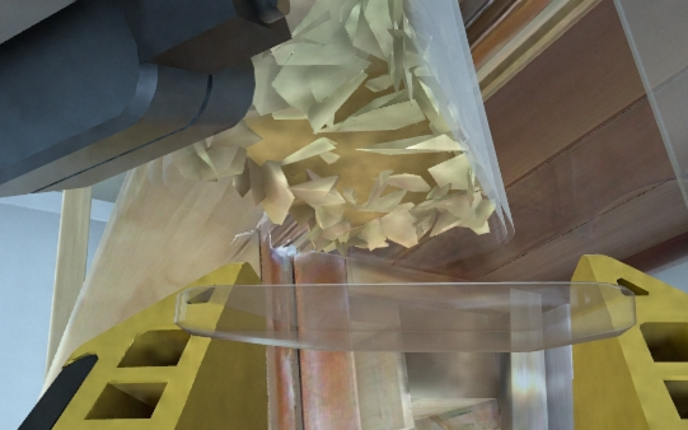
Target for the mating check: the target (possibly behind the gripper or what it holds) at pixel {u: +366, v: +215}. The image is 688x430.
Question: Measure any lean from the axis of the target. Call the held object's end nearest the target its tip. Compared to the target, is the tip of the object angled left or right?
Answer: Right.
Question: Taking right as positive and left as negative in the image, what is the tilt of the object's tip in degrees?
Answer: 8°
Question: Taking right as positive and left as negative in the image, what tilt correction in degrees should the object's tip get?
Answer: -8°
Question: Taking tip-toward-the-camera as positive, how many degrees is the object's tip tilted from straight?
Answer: 12 degrees
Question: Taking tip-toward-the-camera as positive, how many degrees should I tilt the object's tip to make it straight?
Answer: -12 degrees
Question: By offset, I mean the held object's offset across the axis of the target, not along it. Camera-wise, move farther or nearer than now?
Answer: Farther
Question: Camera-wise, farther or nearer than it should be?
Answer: Nearer
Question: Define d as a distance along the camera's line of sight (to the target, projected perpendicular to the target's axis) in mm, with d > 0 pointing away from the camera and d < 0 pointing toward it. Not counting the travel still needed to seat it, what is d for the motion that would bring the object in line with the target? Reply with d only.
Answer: 12
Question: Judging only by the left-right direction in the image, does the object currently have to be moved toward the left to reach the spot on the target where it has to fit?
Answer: Yes
